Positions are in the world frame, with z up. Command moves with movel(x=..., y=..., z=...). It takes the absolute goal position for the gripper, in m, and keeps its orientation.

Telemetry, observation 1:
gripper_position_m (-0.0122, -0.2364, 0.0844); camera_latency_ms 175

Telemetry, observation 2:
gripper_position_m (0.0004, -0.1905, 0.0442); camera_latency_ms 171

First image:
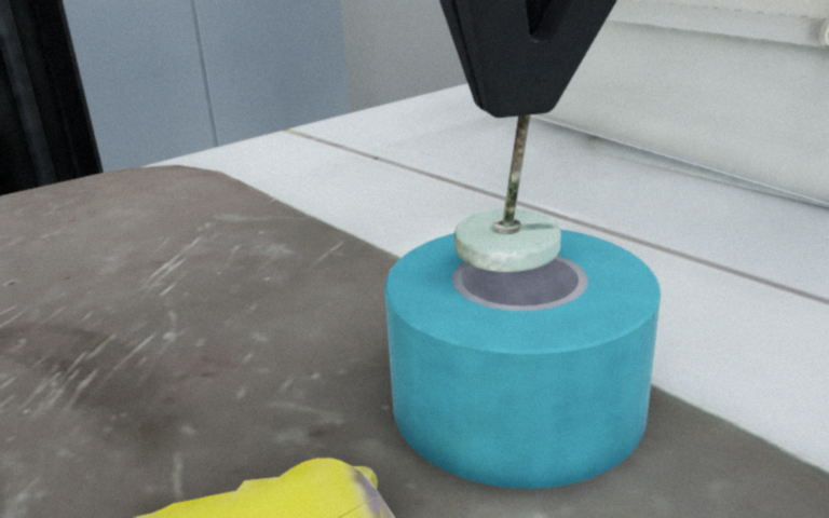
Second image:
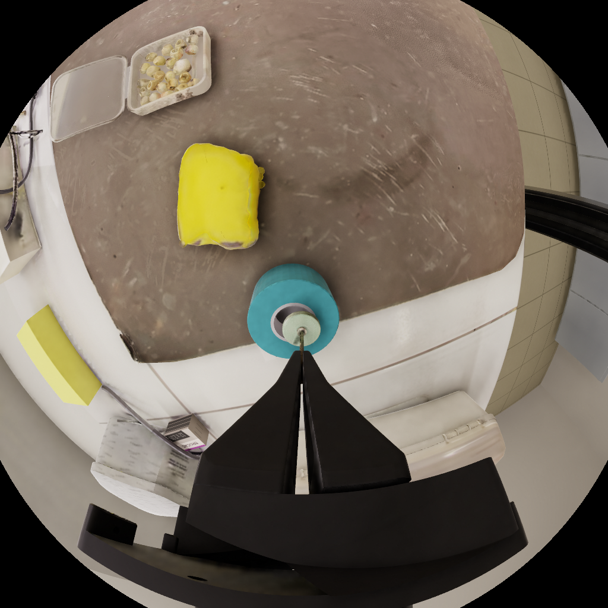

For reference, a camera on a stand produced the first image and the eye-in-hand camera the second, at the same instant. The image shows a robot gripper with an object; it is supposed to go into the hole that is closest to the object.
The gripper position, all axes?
(0.0004, -0.1905, 0.0442)
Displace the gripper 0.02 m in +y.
movel(x=0.0004, y=-0.1705, z=0.0442)
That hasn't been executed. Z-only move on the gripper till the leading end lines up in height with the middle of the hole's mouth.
movel(x=0.0004, y=-0.1905, z=0.0388)
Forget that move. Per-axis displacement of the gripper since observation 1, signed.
(0.0126, 0.0459, -0.0402)
